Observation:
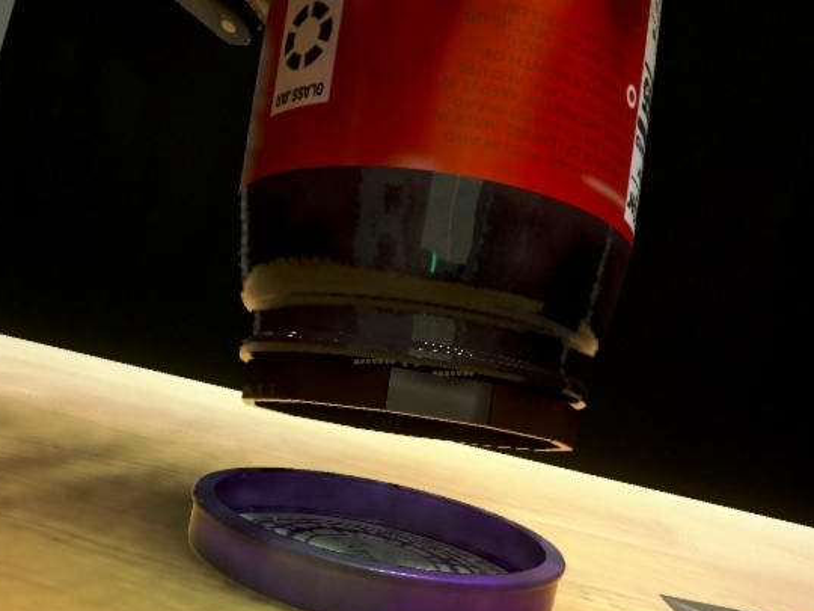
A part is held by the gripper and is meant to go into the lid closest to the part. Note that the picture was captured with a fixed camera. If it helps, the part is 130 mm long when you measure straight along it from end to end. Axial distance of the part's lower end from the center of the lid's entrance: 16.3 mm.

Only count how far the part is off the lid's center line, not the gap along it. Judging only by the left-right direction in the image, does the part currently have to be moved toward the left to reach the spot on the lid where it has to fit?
Yes
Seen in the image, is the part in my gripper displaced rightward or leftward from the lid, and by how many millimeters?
Rightward, 0.8 mm
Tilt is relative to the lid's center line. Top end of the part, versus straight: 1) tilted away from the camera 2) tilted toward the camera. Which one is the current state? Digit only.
1
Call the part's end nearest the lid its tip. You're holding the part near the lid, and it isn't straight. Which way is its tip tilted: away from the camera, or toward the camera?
toward
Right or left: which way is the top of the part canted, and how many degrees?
Left, 4.4 degrees
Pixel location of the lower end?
(405, 429)
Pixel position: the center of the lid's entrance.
(381, 517)
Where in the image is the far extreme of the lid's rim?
(388, 488)
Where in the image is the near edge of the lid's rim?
(371, 561)
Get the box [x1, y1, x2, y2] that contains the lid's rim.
[214, 473, 545, 576]
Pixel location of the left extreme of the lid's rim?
(218, 481)
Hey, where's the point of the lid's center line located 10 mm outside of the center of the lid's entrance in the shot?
(393, 463)
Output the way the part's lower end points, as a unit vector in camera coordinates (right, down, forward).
[-0.14, 0.98, -0.12]
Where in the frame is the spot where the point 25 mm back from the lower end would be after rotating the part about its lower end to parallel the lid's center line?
(436, 292)
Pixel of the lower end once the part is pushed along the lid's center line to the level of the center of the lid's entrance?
(386, 518)
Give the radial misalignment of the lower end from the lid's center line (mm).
0.8
